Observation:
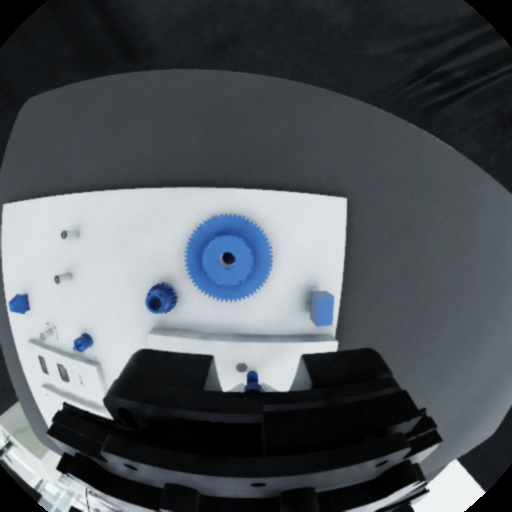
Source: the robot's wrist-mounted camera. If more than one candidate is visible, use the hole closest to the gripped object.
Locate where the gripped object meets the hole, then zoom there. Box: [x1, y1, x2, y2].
[200, 320, 300, 420]
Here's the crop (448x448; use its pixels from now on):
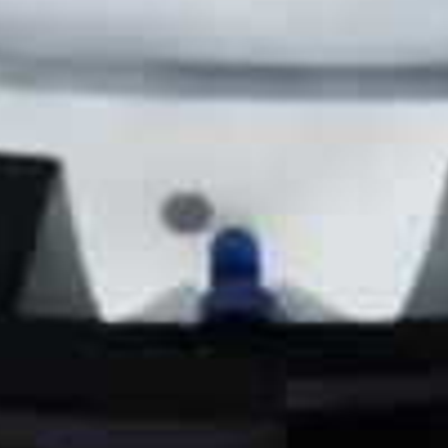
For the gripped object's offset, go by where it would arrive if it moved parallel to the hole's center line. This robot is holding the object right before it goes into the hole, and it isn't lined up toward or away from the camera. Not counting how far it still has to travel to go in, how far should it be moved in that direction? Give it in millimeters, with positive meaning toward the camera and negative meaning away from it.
+6 mm
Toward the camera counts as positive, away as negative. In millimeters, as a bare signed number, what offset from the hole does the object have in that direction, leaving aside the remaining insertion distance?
-6
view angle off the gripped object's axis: 32 degrees
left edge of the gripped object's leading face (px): (210, 245)
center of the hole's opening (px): (186, 213)
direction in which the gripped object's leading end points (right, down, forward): [-0.03, -0.04, 1.00]
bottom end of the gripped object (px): (234, 245)
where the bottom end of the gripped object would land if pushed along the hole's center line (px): (234, 239)
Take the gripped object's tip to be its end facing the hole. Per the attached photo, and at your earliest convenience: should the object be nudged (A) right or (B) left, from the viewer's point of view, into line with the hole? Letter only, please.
B
